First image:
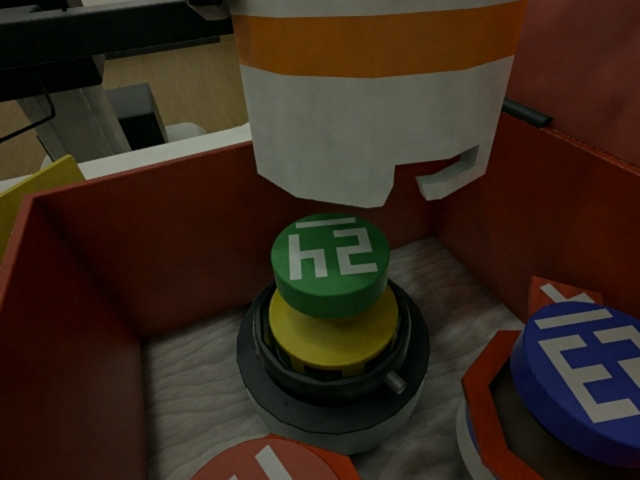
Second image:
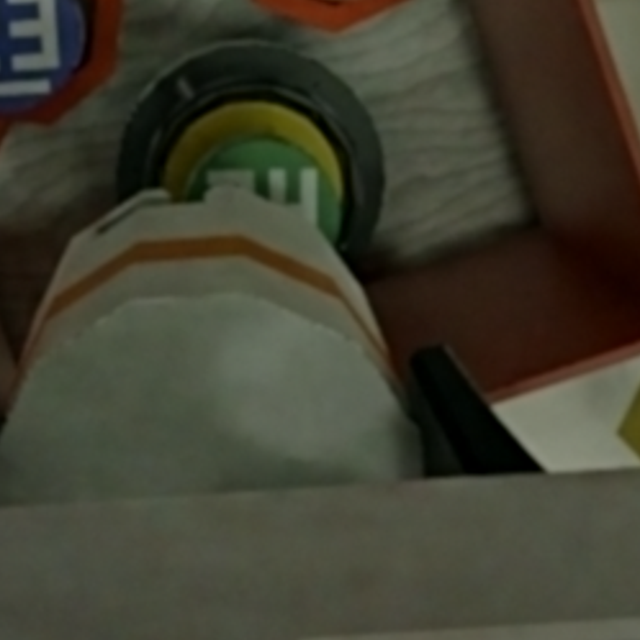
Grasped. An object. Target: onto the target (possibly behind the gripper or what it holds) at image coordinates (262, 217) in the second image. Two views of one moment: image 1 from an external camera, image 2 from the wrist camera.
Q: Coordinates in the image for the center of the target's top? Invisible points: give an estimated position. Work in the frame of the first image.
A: x=329, y=248

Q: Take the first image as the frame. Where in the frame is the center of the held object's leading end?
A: x=367, y=148

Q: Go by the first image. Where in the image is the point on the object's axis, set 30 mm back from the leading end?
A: x=371, y=26

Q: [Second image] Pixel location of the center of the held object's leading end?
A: x=201, y=342

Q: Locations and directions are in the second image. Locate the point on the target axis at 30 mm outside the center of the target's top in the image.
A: x=276, y=259

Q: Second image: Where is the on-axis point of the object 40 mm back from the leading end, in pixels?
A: x=205, y=468

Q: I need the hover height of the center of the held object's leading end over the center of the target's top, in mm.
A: 19.0 mm

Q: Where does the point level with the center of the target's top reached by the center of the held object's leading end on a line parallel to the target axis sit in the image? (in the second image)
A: x=199, y=308

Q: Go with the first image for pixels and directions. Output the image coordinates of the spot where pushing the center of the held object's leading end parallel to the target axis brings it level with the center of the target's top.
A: x=365, y=202

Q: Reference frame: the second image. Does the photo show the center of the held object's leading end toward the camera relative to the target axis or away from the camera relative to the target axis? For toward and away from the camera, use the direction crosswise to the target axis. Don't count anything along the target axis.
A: Away

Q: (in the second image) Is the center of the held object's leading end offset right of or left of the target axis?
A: Left

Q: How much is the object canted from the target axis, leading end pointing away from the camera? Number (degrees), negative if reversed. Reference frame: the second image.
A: -5

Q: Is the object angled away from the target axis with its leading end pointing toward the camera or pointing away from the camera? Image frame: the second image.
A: Toward

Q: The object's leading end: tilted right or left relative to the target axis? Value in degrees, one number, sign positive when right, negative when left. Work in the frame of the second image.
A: 2

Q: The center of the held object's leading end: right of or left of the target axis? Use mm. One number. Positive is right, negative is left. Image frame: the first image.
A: 10.5

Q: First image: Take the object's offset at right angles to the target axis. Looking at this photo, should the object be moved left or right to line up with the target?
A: It should be moved left.

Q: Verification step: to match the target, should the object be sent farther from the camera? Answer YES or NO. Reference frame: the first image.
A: NO

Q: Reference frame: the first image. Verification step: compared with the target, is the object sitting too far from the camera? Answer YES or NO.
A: YES
